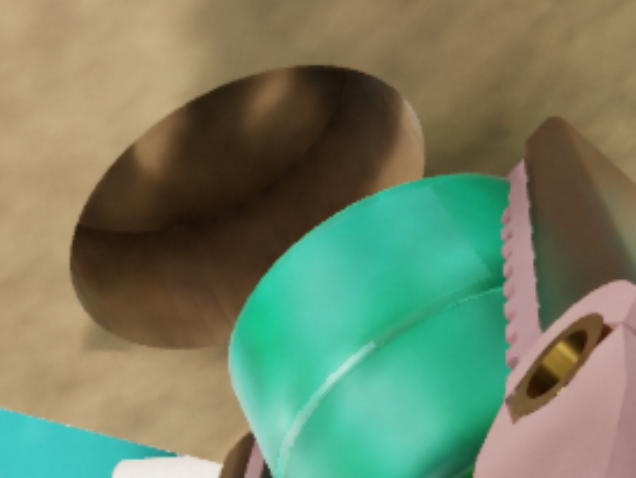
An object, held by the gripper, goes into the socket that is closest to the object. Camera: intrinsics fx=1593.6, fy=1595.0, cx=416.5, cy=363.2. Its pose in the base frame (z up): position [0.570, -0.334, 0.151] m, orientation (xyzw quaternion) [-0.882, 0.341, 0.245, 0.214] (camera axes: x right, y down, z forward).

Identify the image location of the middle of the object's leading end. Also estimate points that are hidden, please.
(390, 299)

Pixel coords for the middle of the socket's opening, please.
(253, 217)

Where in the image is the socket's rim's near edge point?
(181, 103)

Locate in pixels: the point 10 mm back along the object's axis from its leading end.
(440, 384)

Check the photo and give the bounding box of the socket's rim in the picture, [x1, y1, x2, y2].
[69, 65, 424, 348]

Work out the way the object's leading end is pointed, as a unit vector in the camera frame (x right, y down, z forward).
[-0.43, -0.74, 0.52]

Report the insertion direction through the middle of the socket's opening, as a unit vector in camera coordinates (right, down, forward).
[-0.44, -0.73, 0.52]

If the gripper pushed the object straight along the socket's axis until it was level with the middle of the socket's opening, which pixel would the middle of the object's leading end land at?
(340, 217)

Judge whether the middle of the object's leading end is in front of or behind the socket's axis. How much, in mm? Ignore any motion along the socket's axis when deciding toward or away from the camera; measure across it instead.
Behind, 6 mm

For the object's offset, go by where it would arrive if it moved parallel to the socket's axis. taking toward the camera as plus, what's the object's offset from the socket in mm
-6 mm

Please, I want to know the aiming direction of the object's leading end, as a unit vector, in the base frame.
[0.10, 1.00, -0.01]

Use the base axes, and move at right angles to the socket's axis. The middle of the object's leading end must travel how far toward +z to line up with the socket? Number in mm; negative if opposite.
8

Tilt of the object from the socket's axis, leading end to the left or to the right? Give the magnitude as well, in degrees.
Right, 1.0 degrees

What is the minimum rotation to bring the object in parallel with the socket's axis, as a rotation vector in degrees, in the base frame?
[0, 0, 1]

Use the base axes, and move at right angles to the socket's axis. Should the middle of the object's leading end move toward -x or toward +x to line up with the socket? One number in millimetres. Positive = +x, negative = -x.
-4

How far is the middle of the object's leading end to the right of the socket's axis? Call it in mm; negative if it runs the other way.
7

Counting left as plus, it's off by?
-7 mm
